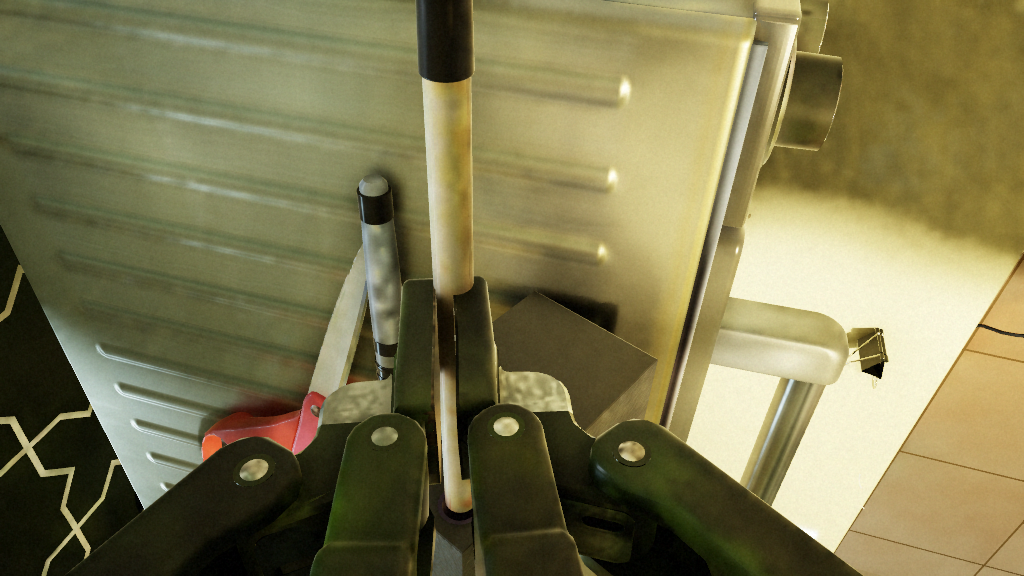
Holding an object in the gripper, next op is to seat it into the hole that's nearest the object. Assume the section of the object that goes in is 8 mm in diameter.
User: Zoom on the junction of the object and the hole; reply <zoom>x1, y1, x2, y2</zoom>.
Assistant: <zoom>410, 450, 510, 550</zoom>
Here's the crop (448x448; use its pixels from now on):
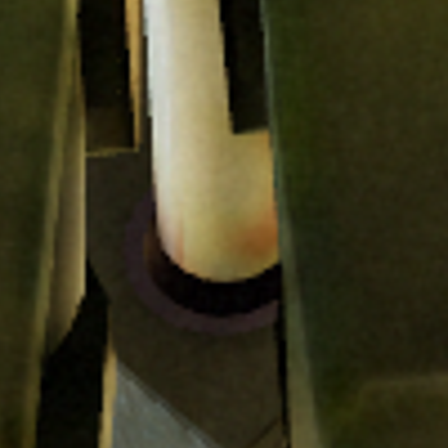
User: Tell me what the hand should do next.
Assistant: It's lined up and straight, so slide it straight in.
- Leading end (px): (227, 225)
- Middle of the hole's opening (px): (224, 244)
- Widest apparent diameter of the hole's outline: 163 px
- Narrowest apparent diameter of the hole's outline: 139 px
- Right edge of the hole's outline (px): (306, 241)
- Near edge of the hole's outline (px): (226, 316)
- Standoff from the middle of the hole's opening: 0.002 m
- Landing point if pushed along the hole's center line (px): (227, 249)
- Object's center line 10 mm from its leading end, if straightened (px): (225, 120)
